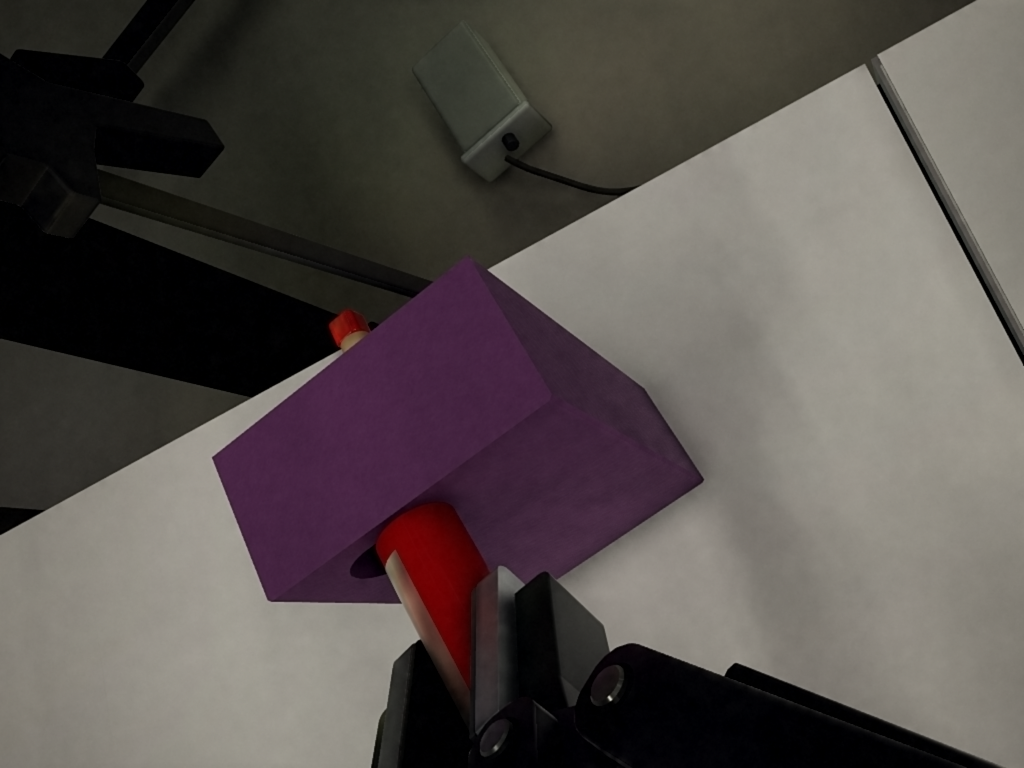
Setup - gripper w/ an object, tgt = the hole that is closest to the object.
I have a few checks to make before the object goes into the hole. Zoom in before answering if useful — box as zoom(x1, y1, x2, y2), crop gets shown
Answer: zoom(240, 410, 520, 690)
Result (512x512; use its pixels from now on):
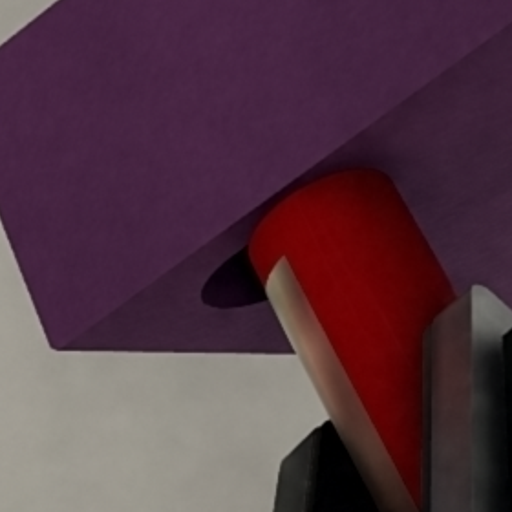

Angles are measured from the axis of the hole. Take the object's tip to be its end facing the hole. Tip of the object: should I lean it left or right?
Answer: Right.

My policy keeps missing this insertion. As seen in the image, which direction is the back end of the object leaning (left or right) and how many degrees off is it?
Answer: Right, 2 degrees

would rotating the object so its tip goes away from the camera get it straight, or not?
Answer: no

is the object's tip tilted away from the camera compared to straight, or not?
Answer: yes

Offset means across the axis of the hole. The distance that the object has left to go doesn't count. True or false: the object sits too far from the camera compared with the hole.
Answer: False

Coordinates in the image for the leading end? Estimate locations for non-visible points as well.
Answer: (320, 218)

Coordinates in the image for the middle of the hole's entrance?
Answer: (292, 257)

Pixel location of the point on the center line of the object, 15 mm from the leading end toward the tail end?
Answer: (387, 340)

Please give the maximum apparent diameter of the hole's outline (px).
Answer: 199 px

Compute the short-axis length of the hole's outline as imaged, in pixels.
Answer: 63 px

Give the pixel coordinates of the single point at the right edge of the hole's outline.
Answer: (380, 212)

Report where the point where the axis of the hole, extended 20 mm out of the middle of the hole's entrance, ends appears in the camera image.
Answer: (372, 426)

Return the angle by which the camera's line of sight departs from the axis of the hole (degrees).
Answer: 71°

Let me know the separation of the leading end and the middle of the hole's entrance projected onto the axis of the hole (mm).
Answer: 1.3 mm

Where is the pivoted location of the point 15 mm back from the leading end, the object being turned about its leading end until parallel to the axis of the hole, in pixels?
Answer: (384, 349)

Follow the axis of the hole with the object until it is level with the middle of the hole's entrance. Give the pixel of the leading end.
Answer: (315, 206)
